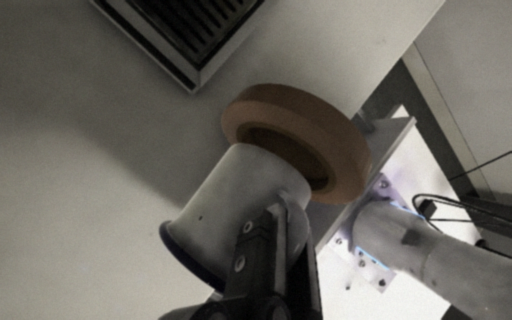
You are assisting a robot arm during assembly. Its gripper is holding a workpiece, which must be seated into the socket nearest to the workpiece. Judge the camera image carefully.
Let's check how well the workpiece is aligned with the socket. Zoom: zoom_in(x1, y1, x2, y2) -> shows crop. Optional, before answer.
zoom_in(220, 110, 410, 300)
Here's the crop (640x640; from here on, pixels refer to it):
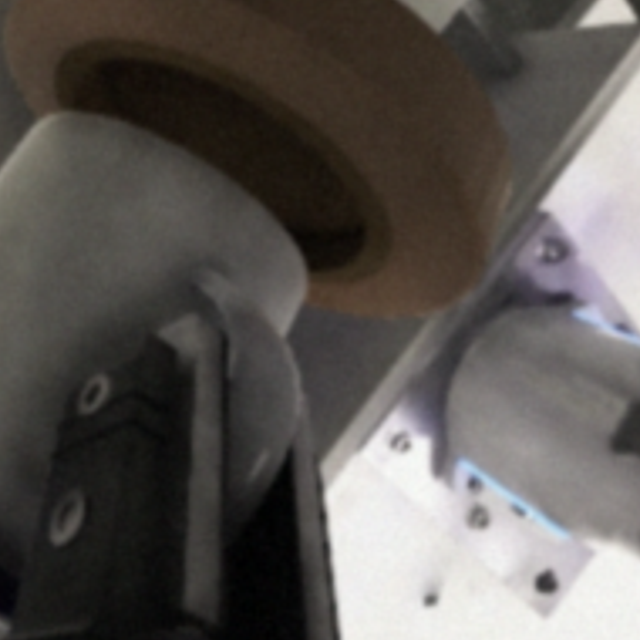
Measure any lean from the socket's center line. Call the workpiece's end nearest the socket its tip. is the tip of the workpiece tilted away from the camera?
no
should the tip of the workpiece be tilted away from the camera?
yes
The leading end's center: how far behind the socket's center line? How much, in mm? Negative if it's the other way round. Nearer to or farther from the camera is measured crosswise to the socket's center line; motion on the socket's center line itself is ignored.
6.9
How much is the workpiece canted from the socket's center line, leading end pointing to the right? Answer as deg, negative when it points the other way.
-1
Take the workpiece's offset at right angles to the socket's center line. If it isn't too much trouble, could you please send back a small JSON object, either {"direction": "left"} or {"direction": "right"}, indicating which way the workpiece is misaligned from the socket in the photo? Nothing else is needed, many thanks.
{"direction": "left"}
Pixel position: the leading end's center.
(169, 203)
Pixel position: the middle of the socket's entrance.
(203, 176)
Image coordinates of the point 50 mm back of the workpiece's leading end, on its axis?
(63, 373)
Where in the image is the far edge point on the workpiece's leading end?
(150, 234)
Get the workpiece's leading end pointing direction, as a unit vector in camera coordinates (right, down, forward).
[0.53, -0.79, 0.32]
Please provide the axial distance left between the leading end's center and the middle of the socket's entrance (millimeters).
8.7 mm
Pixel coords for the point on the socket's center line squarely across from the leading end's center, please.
(186, 203)
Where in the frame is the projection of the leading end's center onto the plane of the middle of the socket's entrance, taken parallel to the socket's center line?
(185, 177)
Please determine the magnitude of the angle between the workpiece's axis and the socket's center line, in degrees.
2°
